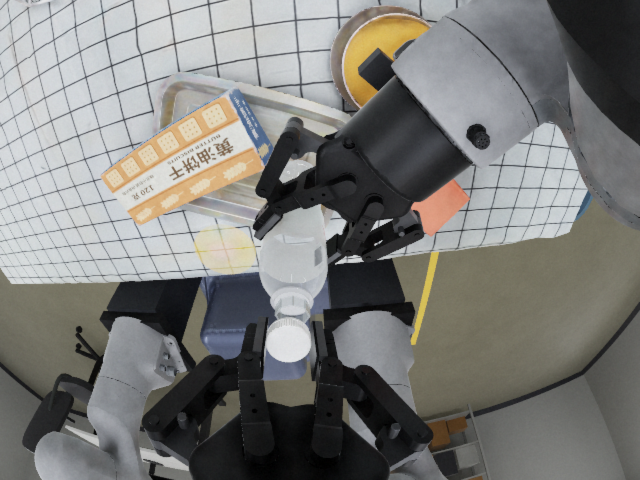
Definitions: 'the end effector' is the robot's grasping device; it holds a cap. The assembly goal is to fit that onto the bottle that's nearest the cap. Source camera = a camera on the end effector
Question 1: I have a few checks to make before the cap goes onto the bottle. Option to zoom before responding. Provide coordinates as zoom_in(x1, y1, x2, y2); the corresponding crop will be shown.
zoom_in(240, 280, 340, 380)
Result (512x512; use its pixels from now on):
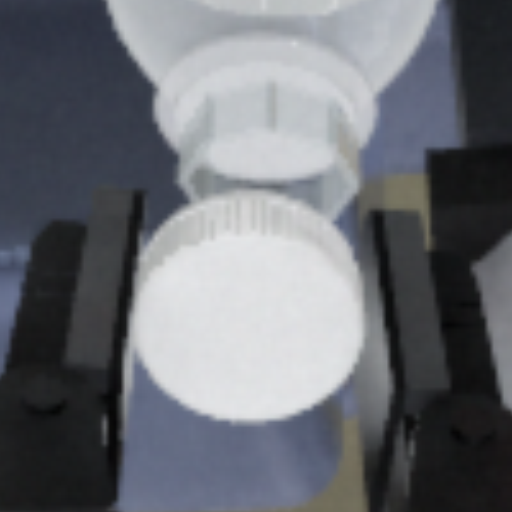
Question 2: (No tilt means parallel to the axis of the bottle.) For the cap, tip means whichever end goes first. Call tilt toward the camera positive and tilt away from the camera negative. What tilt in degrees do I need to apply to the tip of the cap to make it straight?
+24°
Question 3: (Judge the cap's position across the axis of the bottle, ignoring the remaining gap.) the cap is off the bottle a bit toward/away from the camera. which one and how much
away, 7.1 mm
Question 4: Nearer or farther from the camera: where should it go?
nearer
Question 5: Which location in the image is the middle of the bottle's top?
(269, 183)
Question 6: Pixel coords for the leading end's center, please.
(248, 284)
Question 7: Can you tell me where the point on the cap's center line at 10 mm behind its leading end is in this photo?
(248, 326)
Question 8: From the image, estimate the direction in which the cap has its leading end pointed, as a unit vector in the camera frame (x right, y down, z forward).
[-0.09, -0.24, 0.97]
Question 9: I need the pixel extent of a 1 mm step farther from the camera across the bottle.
4.6
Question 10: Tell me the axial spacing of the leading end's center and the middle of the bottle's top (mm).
11.9 mm
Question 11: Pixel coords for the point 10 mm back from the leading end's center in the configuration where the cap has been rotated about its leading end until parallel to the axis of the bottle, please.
(246, 348)
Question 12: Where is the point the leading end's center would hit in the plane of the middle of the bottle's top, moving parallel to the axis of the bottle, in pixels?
(251, 214)
